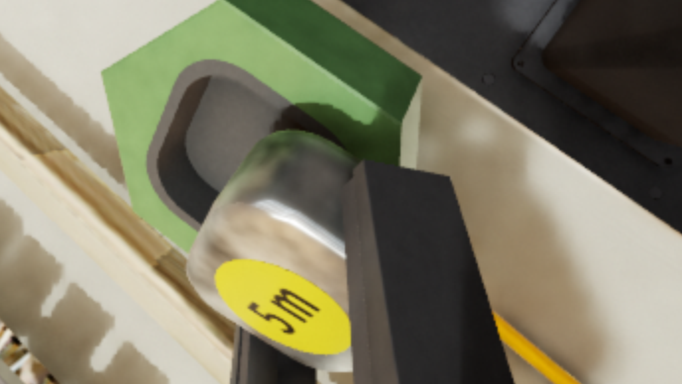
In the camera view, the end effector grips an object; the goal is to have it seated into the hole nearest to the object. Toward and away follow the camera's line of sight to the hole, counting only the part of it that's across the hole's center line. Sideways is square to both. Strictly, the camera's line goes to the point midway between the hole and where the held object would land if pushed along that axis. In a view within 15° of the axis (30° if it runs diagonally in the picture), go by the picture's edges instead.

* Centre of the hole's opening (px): (240, 176)
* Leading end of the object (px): (325, 215)
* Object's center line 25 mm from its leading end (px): (290, 295)
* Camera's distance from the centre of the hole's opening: 15.9 cm
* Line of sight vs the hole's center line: 49 degrees
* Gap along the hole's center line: 9.0 mm
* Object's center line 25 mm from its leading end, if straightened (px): (288, 283)
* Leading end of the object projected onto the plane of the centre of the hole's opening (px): (336, 196)
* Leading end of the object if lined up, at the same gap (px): (225, 193)
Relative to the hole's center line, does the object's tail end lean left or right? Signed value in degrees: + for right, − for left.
6
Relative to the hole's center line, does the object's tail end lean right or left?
Right
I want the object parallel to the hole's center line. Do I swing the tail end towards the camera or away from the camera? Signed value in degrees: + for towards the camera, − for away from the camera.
9
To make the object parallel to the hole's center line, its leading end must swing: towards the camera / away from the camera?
Away
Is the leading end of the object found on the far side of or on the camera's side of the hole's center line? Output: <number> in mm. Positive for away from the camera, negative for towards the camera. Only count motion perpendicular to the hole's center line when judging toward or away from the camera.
-18.9
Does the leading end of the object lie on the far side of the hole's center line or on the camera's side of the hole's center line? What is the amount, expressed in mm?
Camera's side, 18.9 mm
